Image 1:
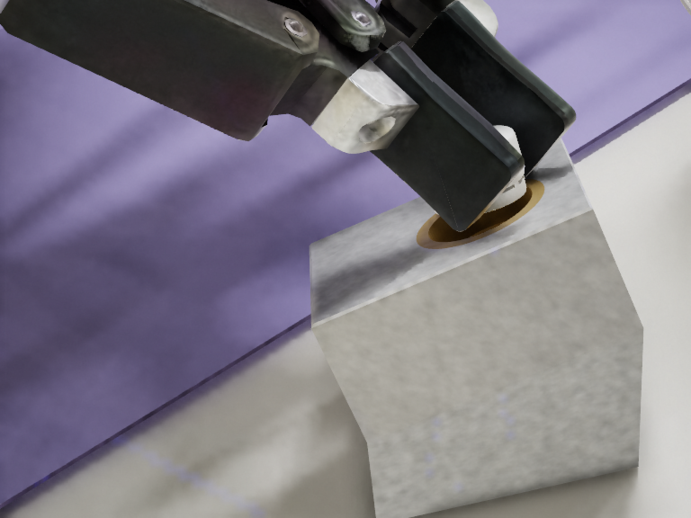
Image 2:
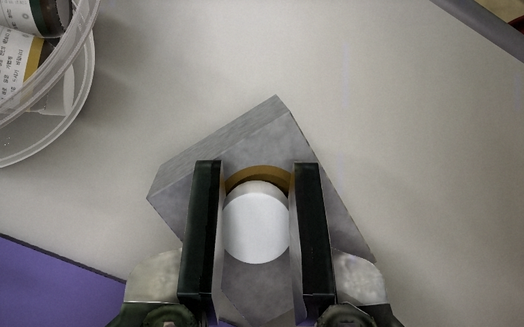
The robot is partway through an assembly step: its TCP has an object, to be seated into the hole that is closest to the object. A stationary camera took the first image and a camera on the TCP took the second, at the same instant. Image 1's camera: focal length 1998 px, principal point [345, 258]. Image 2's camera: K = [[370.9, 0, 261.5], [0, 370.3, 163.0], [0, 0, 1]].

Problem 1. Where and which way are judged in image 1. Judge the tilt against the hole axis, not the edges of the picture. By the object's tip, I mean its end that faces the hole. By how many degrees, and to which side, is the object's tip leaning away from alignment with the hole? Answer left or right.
9.6 degrees, left
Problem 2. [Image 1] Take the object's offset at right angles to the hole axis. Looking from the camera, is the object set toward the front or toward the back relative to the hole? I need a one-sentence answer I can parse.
It is set toward the back.
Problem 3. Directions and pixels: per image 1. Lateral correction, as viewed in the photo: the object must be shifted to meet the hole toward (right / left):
Left
